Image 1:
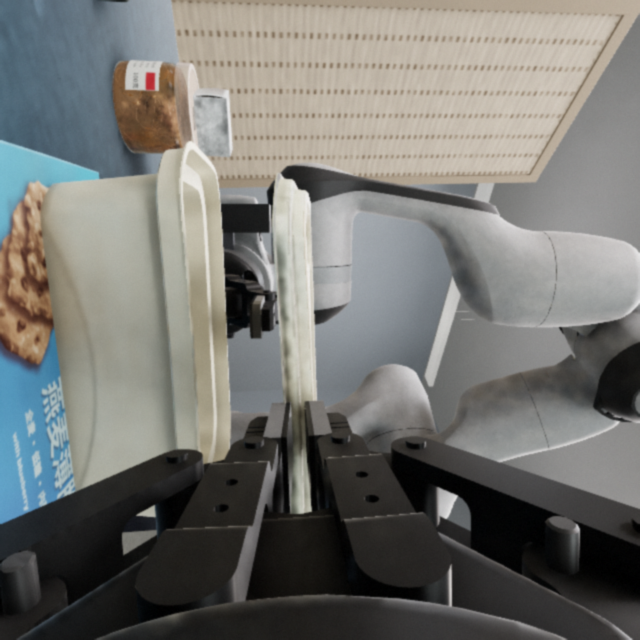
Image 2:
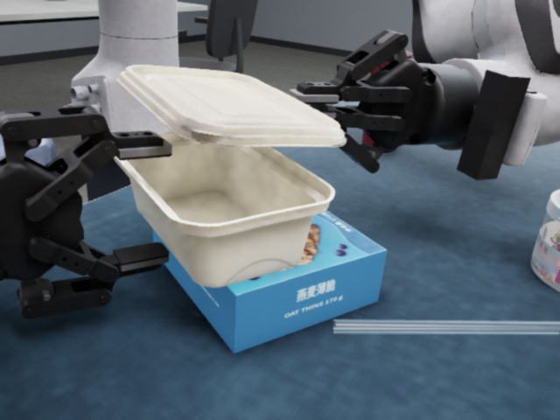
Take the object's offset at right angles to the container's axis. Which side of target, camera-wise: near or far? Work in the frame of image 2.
Far.

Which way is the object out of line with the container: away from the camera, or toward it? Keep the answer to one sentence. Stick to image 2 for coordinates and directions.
It is out of line away from the camera.

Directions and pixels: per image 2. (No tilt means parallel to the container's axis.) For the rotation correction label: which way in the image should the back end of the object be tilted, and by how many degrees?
Left, 6°

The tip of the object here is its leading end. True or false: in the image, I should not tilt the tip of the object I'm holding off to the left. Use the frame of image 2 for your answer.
True

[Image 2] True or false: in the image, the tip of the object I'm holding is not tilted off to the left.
False

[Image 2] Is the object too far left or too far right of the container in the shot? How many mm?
Right, 7.0 mm

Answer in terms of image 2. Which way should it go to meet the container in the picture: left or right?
Left

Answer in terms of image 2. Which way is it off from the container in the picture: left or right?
Right
